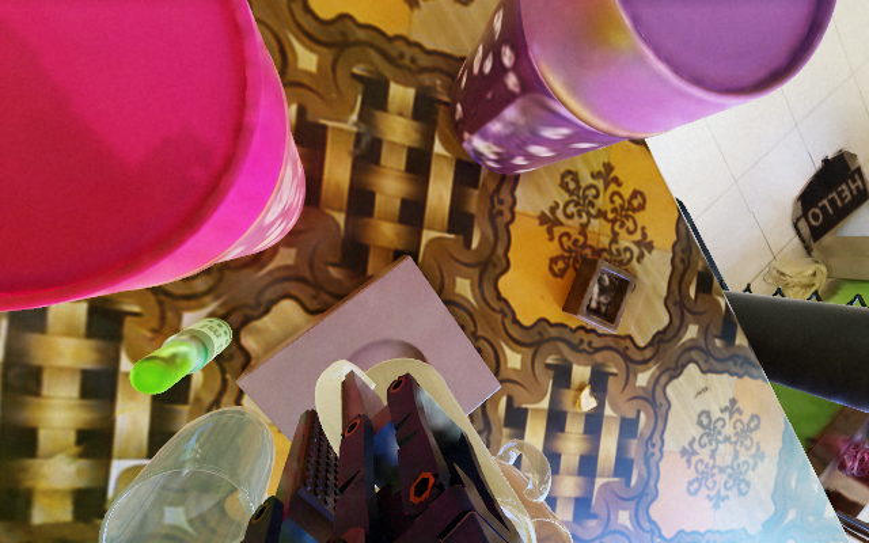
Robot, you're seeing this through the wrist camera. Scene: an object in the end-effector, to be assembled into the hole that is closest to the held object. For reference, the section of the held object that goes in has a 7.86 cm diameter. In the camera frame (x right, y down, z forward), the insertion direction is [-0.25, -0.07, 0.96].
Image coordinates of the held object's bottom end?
(398, 409)

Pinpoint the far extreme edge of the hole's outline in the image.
(399, 431)

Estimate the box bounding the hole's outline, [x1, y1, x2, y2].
[334, 338, 433, 434]

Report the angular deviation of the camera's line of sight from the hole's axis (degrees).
23.6

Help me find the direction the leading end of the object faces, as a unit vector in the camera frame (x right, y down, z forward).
[-0.27, -0.11, 0.96]

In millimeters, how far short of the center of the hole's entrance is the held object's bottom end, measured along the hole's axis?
Hard to tell from this far: probably 25 to 56 mm. A closer look would settle it.

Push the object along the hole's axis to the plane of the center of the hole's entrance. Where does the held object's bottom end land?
(392, 391)

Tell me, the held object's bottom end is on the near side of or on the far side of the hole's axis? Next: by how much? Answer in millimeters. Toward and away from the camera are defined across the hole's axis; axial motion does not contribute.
5 mm to the far side

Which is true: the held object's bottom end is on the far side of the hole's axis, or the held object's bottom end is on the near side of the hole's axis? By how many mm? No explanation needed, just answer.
5 mm to the far side

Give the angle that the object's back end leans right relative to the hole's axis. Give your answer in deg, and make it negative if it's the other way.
+0.4

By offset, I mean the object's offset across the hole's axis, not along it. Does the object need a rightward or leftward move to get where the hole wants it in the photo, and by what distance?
Leftward, 4 mm

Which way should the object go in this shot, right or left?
It should go left.
